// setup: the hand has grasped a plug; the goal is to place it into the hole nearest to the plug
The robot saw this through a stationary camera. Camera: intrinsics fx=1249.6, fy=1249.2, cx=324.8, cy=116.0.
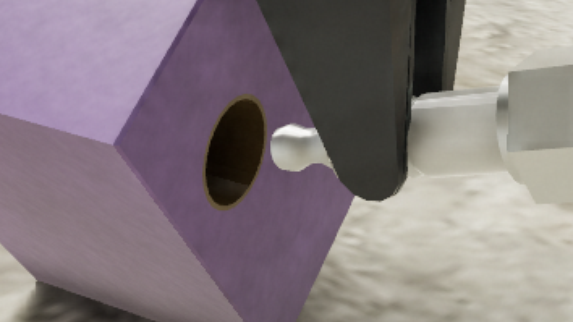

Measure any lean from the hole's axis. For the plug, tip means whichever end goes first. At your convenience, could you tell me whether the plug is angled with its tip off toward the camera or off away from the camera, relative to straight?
Away

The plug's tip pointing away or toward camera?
away

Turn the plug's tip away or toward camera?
toward

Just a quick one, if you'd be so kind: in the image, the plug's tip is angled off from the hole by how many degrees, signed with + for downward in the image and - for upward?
+16°

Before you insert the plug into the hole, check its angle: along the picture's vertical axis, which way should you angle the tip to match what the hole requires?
Up

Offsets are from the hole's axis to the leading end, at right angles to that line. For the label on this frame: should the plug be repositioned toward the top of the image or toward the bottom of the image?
Bottom

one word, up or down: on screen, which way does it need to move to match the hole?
down

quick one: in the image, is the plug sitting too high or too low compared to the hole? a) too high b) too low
a

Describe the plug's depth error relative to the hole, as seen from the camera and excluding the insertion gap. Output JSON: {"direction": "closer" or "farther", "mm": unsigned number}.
{"direction": "closer", "mm": 12.9}

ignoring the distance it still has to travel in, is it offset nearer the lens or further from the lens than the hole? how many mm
nearer the lens, 12.9 mm
